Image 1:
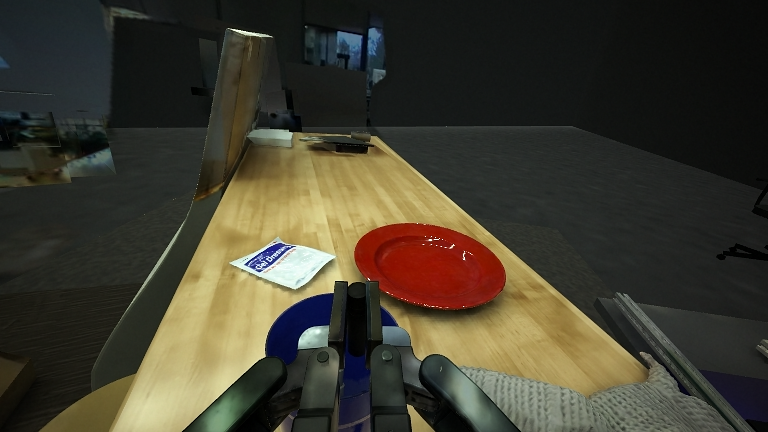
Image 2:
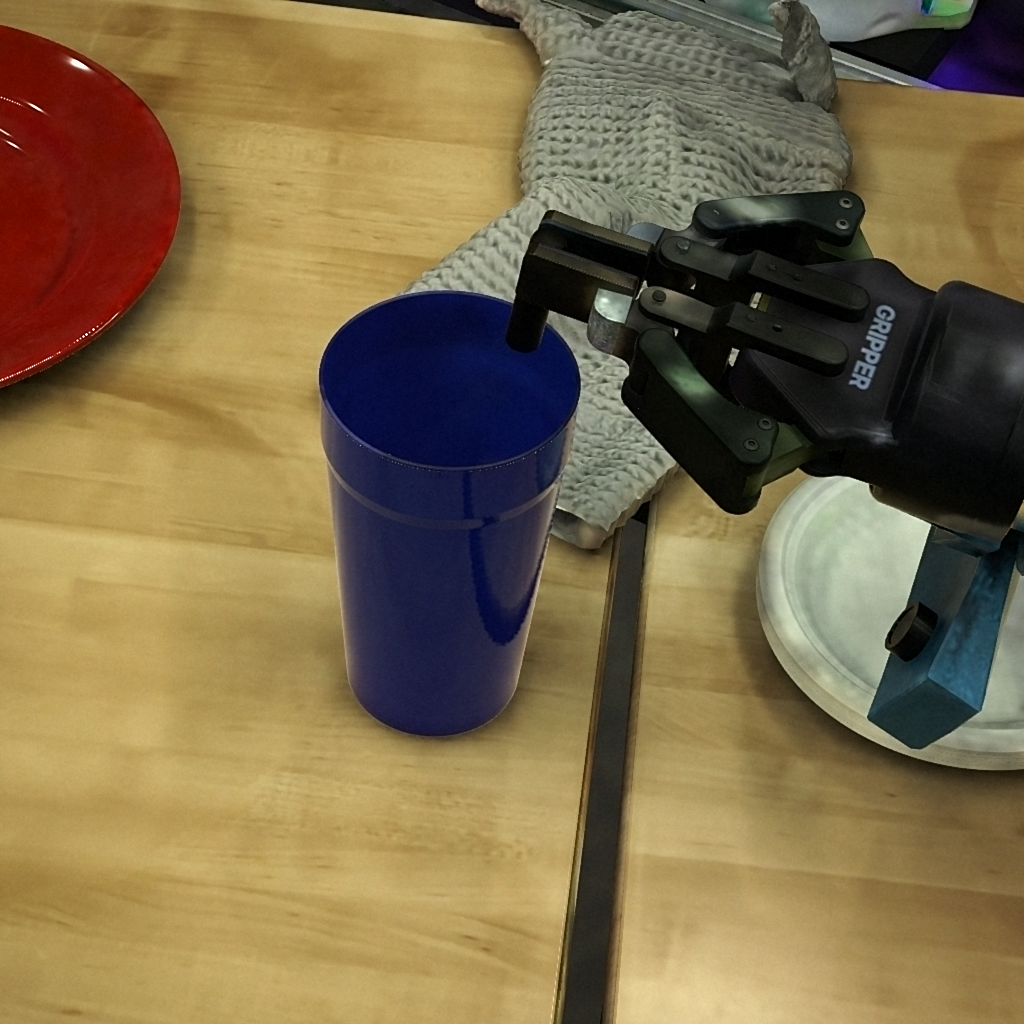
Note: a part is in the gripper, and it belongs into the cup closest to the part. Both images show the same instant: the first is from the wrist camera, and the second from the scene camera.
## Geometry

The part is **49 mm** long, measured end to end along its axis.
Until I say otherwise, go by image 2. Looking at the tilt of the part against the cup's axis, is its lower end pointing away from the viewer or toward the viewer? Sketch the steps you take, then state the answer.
Lower end at [522, 339]
30 mm back along its center line: [539, 277]
If it were straight, that would be at [527, 270]
The difference has a component of 5.9 px toward the viewer
At about 2.03 px/mm, that's 5.9 / 2.03 = 2.9 mm
Its rear end leans asin(2.9 / 30) = 6° that way, so its lower end points away from the viewer
=> away
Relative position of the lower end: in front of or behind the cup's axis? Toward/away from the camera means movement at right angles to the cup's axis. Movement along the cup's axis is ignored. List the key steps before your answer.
Image 2: lower end at [522, 339], cup at [450, 376]
Image 1: lower end at [357, 347], cup at [336, 335]
Let g be the gap along the axis, d the offset away from image 2's camera, and s the offset to the right in image 2
s ≈ 23.2 mm
In image 2 it looks 13.6 mm out along the axis: 0.73 g + 0.68 d - 0.01 s = 13.6
In image 1 it looks 12.7 mm across the axis (right is positive): 0.97 d + 0.25 s = 12.7
Solving: g = 12.3 mm, d = 7.1 mm
=> behind
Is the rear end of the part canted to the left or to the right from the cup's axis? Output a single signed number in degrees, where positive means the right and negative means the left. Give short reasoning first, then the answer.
Lower end at [522, 339]
30 mm back along its center line: [539, 277]
If it were straight, that would be at [527, 270]
The difference has a component of 11.6 px to the right
At about 3.1 px/mm, that's 11.6 / 3.1 = 3.7 mm
Its rear end leans asin(3.7 / 30) = 7° that way, so its lower end points to the left
=> +7
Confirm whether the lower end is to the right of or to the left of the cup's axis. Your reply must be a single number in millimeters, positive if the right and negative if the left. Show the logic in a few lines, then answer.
Lower end at [522, 339], cup at [450, 376]
Gap along the axis ≈ 12.3 mm
Pushed straight in, it lands at [520, 366]
Its miss has a component of 69.5 px to the right
Scale that way ≈ 3.0 px/mm
Offset = 69.5 / 3.0 = 23.2 mm
=> +23.2
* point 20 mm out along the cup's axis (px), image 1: [337, 312]
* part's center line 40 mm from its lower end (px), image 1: [357, 300]
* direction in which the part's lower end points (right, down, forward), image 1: [-0.05, 0.83, 0.55]
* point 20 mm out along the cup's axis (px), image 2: [452, 331]
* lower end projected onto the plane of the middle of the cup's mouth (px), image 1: [356, 362]
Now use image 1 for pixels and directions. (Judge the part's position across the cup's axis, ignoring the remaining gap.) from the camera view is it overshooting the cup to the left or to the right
to the right
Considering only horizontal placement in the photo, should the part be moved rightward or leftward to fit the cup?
It should be moved leftward.
